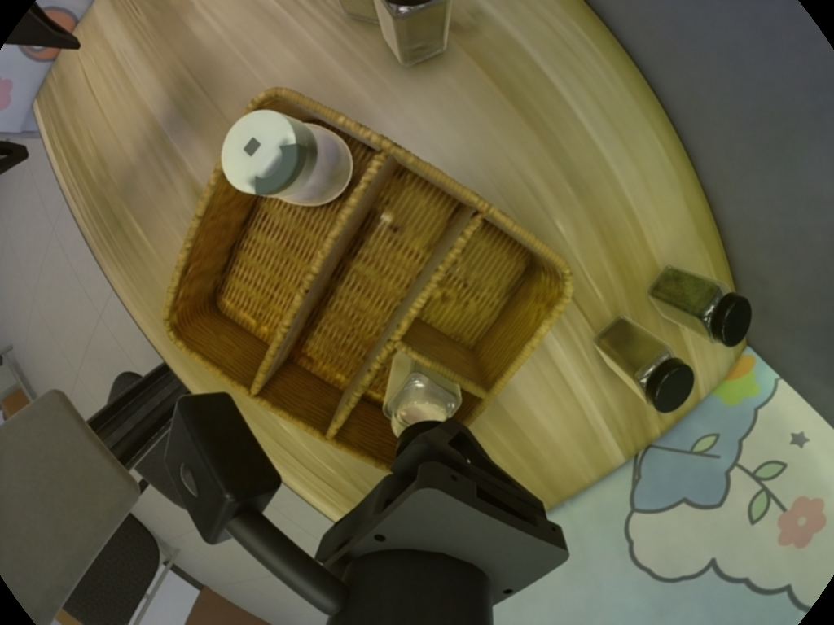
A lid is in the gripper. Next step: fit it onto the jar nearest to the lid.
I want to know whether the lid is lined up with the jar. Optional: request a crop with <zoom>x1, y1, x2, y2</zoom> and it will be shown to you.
<zoom>360, 340, 520, 500</zoom>
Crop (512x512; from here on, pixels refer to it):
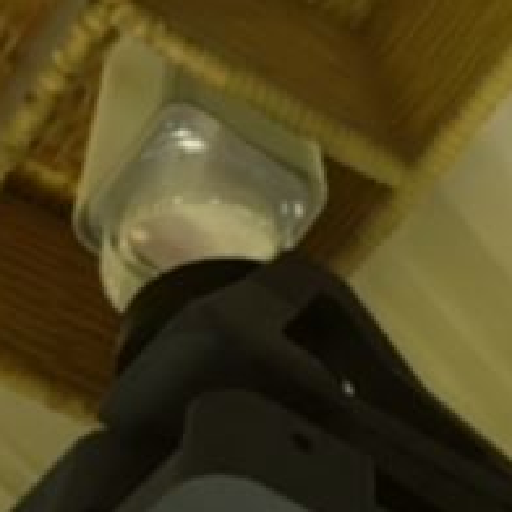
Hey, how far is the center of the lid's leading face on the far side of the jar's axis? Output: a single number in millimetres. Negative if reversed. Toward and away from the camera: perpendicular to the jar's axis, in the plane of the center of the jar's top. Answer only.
9
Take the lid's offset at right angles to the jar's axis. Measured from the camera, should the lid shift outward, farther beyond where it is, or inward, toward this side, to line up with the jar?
Inward
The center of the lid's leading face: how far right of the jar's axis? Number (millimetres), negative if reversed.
7
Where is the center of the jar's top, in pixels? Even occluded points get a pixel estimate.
x=196, y=273
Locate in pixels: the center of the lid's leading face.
x=231, y=345
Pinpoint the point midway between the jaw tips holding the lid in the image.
x=242, y=346
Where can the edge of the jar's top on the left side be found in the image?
x=100, y=272
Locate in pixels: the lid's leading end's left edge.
x=117, y=341
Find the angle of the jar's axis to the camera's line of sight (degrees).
37 deg
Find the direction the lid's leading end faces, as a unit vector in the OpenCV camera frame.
[0.07, -0.31, 0.95]
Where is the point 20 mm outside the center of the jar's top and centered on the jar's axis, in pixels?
x=195, y=338
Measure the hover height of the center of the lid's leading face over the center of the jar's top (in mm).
12 mm
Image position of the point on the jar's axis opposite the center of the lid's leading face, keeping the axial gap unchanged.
x=196, y=311
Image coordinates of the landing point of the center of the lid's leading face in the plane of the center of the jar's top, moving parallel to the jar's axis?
x=230, y=307
